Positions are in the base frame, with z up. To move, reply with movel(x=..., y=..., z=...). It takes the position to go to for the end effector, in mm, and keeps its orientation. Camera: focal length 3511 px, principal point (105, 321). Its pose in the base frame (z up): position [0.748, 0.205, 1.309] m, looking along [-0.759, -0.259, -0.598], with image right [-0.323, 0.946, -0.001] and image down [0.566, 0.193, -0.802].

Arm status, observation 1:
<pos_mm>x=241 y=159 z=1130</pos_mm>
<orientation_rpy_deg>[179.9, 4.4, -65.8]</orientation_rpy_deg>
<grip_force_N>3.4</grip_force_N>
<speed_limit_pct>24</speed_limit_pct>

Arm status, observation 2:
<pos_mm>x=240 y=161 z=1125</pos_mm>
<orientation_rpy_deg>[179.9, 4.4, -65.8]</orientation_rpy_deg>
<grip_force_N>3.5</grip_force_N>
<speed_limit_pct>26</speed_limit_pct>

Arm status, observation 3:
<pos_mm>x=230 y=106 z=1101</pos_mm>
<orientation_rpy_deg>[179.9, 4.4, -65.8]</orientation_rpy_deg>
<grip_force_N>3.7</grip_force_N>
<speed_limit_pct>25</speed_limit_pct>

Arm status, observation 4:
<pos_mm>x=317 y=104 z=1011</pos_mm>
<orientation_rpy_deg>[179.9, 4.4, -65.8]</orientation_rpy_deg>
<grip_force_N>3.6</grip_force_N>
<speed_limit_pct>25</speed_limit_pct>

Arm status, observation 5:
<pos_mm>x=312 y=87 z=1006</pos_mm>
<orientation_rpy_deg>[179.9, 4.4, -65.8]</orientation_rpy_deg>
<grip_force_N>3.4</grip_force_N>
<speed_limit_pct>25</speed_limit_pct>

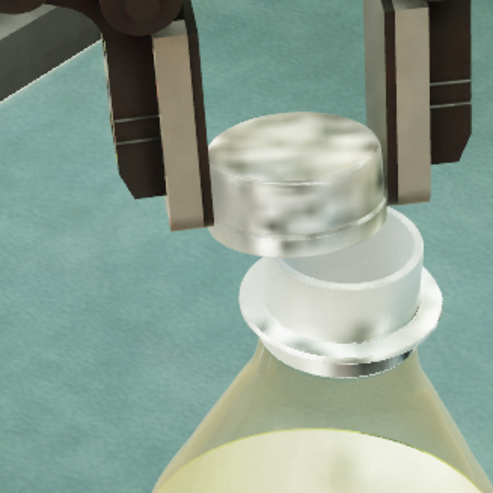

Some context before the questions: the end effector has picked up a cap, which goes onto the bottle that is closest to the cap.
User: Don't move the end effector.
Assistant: movel(x=312, y=87, z=1006)

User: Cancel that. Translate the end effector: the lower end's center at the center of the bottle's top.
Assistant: movel(x=309, y=94, z=1001)
